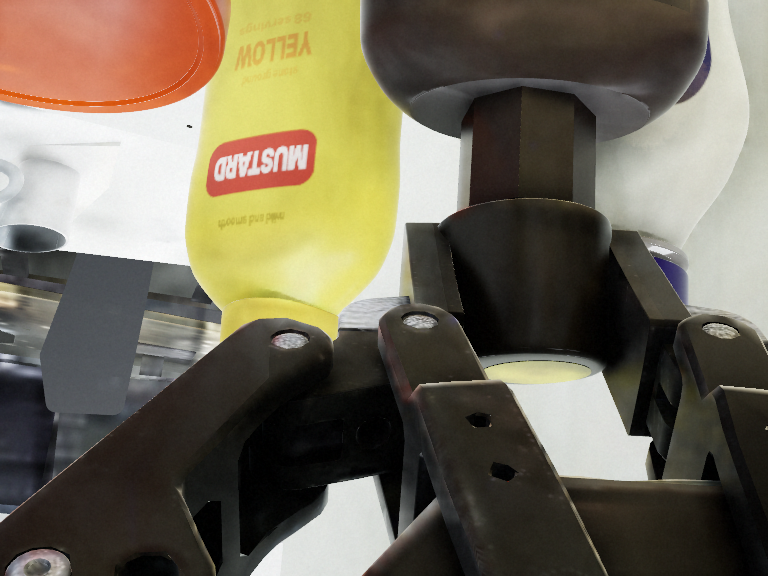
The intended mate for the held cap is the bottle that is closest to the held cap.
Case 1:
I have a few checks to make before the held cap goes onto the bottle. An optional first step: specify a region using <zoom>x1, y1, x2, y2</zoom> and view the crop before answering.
<zoom>360, 50, 720, 410</zoom>
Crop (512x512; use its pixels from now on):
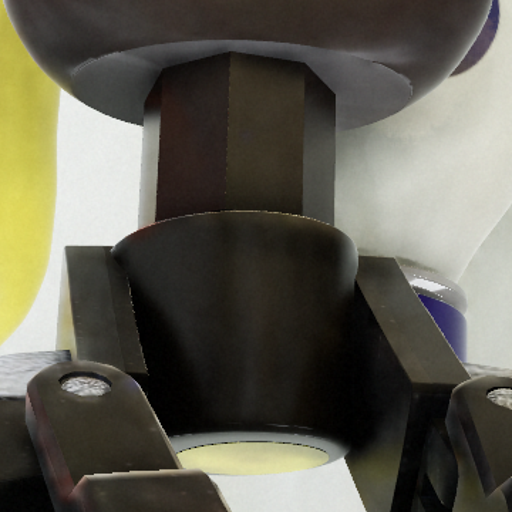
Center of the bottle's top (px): (233, 246)
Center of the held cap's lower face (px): (230, 257)
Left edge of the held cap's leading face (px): (108, 261)
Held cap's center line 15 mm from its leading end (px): (233, 368)
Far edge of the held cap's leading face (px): (229, 297)
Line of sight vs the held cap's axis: 69°
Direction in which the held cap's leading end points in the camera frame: [0.02, -0.96, 0.30]
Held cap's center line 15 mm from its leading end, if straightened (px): (227, 368)
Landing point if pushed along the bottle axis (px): (231, 228)
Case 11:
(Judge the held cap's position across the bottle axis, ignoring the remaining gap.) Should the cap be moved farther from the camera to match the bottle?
Yes
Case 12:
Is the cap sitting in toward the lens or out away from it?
in
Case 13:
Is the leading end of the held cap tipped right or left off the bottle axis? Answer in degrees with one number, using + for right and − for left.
-3
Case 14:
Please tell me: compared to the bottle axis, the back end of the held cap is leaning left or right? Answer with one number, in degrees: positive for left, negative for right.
-3
